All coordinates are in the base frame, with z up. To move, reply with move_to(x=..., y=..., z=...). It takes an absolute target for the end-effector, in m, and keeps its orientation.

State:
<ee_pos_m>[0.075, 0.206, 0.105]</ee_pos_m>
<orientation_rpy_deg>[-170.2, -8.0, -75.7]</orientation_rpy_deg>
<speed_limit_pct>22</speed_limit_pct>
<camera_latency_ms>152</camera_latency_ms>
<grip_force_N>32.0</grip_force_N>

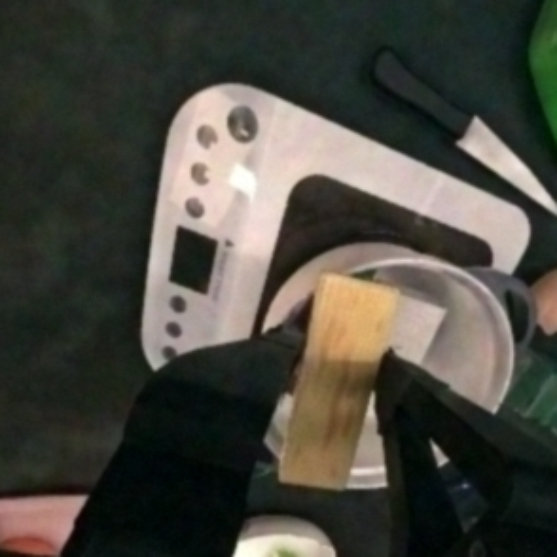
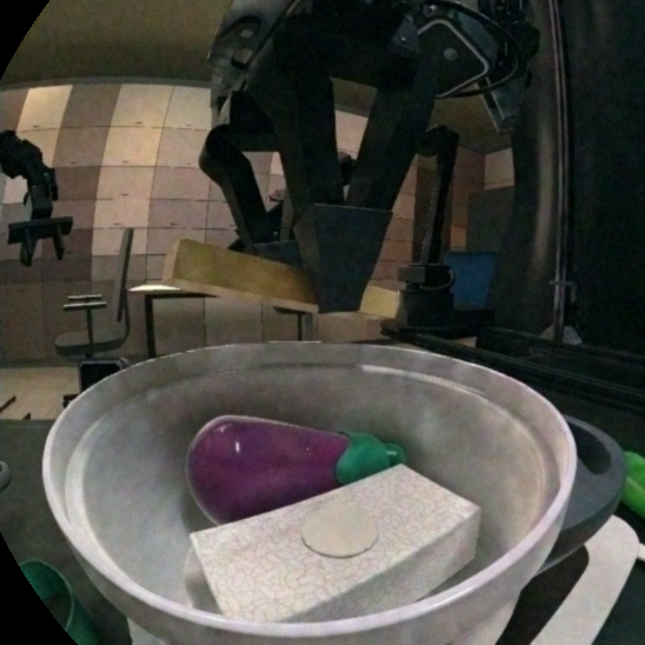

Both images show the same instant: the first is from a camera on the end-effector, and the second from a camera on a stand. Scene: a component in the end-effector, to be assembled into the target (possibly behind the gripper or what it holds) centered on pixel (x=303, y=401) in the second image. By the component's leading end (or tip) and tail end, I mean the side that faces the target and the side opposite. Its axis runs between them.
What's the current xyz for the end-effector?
[0.075, 0.206, 0.105]
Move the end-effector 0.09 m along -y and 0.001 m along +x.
move_to(x=0.076, y=0.116, z=0.105)
